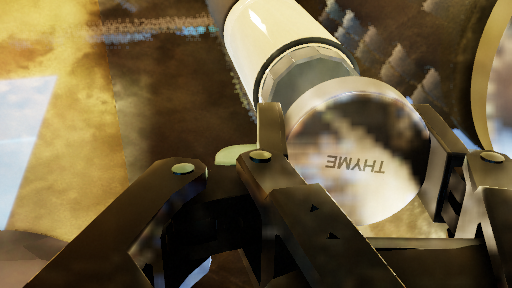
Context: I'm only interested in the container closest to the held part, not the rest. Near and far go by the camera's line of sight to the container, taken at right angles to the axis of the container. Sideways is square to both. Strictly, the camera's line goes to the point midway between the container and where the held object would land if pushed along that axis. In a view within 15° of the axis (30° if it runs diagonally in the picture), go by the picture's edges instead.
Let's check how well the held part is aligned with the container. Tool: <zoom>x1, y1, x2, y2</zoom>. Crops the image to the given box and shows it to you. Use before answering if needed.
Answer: <zoom>190, 0, 470, 280</zoom>
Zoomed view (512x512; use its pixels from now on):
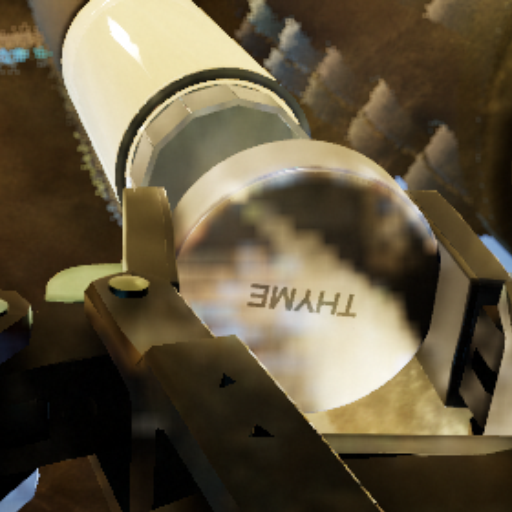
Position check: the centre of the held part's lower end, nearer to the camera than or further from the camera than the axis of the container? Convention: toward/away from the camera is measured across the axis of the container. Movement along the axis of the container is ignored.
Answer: nearer
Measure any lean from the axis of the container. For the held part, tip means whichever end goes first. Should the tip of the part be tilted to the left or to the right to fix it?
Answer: The tip should be tilted to the left.
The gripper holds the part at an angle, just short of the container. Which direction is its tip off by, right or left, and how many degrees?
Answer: Right, 5 degrees
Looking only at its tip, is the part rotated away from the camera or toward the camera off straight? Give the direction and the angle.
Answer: Away from the camera, 9°
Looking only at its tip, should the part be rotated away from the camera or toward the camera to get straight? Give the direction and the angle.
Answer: Toward the camera, 9°
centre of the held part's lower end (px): (287, 264)
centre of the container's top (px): (229, 187)
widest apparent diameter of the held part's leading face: 265 px
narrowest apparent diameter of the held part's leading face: 231 px
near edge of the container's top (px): (180, 119)
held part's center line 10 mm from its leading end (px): (300, 291)
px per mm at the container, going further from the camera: 4.3
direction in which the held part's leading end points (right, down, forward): [-0.03, -0.43, 0.90]
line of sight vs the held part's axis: 28°
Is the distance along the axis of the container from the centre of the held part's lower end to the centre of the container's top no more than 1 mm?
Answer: no
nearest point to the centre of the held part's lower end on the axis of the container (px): (297, 281)
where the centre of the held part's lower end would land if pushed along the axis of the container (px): (221, 172)
